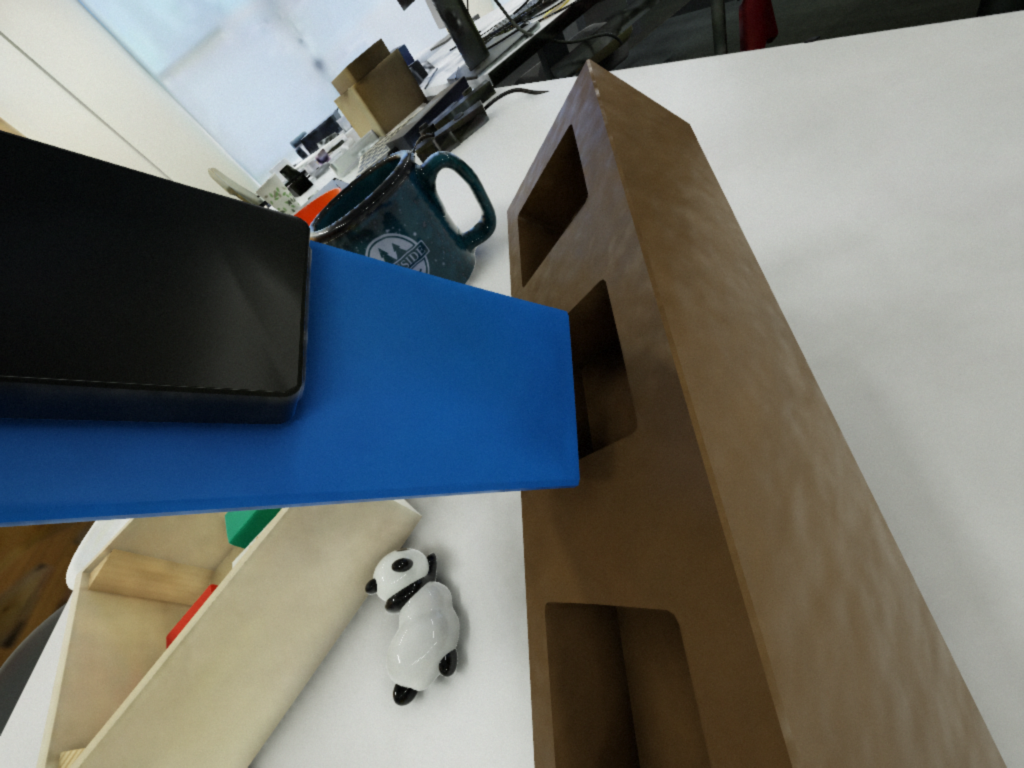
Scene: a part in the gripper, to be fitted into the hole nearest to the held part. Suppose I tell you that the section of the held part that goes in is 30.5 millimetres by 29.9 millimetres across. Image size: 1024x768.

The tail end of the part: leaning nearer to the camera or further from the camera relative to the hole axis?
nearer
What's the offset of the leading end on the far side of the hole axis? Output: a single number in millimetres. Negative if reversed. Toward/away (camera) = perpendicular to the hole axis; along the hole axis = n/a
-4.2
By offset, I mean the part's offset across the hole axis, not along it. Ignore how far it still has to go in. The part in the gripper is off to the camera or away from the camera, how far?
To the camera, 4.2 mm.
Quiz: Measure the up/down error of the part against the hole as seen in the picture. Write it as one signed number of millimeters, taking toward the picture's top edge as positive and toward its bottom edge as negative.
-6.2 mm
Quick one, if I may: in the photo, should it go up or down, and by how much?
Up, 6.2 mm
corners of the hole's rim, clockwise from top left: (605, 272), (639, 430), (535, 481), (527, 356)
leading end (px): (524, 405)
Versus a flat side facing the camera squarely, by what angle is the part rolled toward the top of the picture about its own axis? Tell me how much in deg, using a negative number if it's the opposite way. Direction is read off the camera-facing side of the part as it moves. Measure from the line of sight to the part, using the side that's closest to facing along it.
+12
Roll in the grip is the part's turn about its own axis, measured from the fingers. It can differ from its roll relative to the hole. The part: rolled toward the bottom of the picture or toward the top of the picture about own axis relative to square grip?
down
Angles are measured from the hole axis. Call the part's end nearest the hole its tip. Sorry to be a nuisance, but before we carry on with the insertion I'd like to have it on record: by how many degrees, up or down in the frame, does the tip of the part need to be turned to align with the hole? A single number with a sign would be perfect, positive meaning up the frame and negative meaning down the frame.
-4°
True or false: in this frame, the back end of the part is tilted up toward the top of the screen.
False
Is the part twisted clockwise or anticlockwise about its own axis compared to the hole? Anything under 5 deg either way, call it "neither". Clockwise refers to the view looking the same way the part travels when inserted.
clockwise
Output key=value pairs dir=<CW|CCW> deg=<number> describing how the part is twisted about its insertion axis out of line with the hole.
dir=CW deg=14
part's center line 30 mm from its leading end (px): (362, 391)
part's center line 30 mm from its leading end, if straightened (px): (361, 376)
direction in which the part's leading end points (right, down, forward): [0.84, 0.10, 0.53]
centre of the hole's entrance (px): (568, 383)
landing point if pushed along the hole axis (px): (573, 414)
